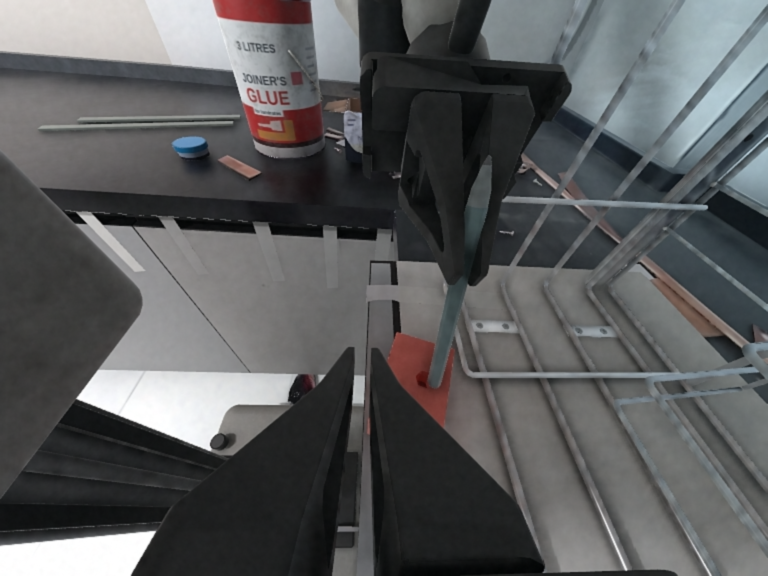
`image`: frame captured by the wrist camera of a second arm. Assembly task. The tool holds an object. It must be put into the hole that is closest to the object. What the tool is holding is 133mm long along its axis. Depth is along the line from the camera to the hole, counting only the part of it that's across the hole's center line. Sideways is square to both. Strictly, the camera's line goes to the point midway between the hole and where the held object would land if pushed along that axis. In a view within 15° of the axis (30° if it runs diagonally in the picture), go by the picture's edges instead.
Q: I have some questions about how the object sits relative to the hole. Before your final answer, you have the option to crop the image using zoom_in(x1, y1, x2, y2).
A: zoom_in(400, 340, 500, 440)
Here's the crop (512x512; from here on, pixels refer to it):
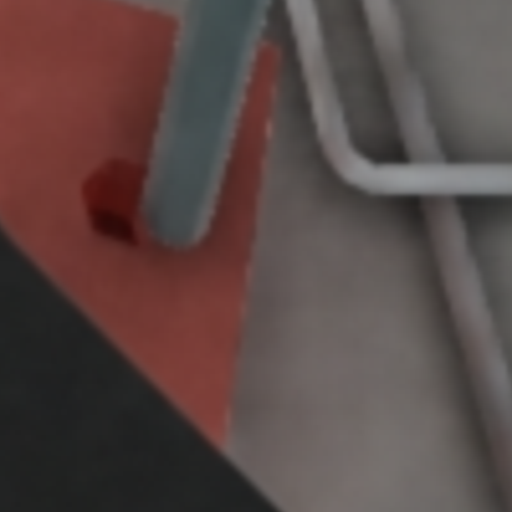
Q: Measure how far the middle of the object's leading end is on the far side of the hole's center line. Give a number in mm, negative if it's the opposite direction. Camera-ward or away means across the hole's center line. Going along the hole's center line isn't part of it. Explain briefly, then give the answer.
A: Lower end at [173, 220], hole at [124, 200]
Gap along the axis ≈ 3.5 mm
Pushed straight in, it lands at [167, 231]
Its miss has a component of 3.4 px to the near side
Scale that way ≈ 7.14 px/mm
Offset = 3.4 / 7.14 = 0.5 mm
=> -0.5
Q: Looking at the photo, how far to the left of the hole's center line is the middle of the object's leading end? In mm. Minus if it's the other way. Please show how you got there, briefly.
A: Lower end at [173, 220], hole at [124, 200]
Gap along the axis ≈ 3.5 mm
Pushed straight in, it lands at [167, 231]
Its miss has a component of 52.6 px right
Scale that way ≈ 8.05 px/mm
Offset = 52.6 / 8.05 = 6.5 mm
=> -6.5
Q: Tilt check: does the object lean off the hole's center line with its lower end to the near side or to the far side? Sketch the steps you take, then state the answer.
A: If it were straight, the object would be seen about 25° from end-on
It's seen about 39° from end-on
Its top leans 39 - 25 = 14° to the far side, so its lower end points to the near side
=> Near side
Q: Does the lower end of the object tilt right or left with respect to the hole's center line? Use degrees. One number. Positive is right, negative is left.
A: 9
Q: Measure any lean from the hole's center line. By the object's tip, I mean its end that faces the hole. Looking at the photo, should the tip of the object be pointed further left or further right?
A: It should be pointed further left.
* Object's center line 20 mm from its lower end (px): [199, 114]
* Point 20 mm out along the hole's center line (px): [154, 136]
